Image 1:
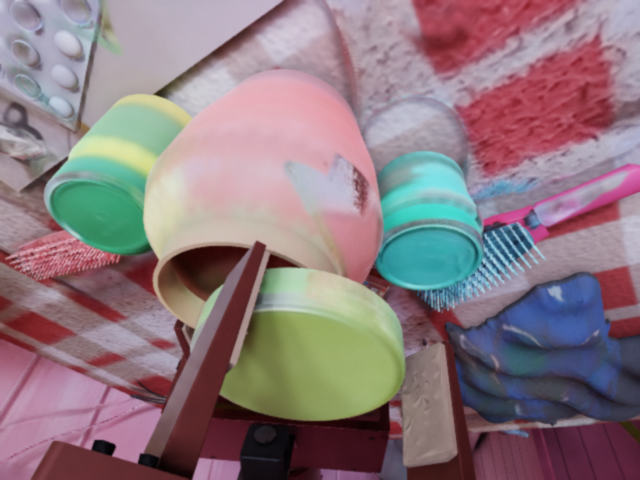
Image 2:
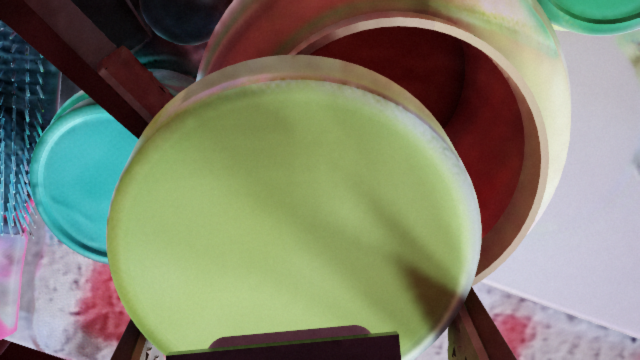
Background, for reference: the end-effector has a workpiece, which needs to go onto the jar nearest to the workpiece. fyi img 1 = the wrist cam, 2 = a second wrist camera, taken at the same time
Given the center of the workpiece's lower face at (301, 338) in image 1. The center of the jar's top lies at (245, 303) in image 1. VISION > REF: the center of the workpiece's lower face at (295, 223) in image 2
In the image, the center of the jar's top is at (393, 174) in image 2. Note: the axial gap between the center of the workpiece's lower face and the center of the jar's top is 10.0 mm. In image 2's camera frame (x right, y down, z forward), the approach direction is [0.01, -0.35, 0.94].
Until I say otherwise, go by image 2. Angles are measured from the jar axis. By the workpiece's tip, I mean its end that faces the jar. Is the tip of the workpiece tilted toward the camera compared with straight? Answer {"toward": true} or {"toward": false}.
{"toward": true}
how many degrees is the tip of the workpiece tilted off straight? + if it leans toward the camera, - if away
+6°
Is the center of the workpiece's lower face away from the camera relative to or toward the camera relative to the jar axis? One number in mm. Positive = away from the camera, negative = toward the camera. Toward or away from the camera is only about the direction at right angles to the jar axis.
+7.2
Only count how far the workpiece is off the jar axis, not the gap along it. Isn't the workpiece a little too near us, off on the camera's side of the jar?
No
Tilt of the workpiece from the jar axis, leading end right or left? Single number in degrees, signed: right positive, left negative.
-3
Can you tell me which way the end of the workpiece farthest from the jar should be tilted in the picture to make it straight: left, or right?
Left
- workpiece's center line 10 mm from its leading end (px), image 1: (298, 359)
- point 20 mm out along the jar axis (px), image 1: (234, 346)
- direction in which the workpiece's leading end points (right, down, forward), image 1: [0.08, -0.65, 0.76]
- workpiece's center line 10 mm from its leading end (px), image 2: (296, 245)
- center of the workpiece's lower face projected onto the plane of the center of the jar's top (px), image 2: (297, 207)
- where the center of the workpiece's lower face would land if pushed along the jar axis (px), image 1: (303, 318)
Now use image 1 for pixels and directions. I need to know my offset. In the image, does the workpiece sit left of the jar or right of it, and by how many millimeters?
Right of it, 26.0 mm
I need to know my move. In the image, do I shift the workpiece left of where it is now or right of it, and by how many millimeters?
Left of it, 26.0 mm
